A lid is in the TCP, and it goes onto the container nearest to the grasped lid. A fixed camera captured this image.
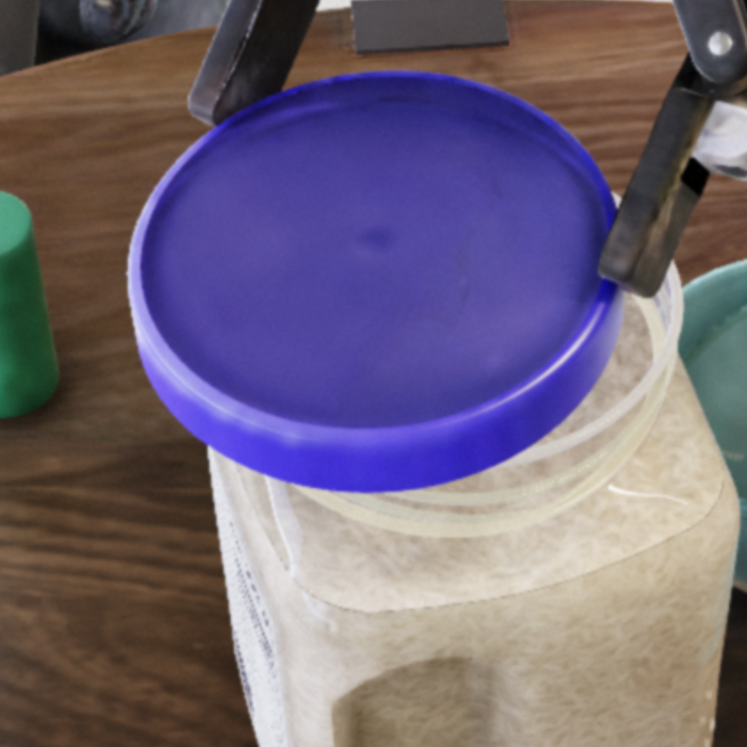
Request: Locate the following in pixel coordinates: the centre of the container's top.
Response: (460, 296)
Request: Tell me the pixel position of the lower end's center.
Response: (380, 295)
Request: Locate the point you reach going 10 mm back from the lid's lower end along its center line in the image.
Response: (375, 262)
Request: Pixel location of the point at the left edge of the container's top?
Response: (236, 303)
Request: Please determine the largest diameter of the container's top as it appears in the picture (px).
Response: 446
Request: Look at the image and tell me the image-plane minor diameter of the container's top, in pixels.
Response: 311
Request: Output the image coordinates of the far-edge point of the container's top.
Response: (453, 148)
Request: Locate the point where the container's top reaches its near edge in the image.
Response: (468, 465)
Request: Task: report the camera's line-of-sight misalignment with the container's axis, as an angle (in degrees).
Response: 45.0
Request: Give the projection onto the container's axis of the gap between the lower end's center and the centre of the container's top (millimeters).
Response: 10
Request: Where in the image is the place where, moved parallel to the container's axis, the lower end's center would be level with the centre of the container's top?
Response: (381, 331)
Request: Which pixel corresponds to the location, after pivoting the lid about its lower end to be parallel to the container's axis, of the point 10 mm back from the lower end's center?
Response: (378, 258)
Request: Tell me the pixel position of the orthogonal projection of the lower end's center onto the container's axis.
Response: (460, 260)
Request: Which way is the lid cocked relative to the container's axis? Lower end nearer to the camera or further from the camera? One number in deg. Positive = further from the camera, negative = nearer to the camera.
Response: 5.0
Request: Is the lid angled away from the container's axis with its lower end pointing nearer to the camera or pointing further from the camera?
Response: Further
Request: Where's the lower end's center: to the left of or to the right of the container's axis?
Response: Left
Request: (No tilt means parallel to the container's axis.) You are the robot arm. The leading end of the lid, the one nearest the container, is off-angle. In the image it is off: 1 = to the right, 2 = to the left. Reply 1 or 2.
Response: 1
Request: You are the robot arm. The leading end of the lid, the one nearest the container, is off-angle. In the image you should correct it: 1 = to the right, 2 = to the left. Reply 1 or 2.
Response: 2
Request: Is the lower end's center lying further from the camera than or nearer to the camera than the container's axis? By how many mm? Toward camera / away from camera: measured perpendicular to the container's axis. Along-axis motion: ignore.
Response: 9 mm nearer
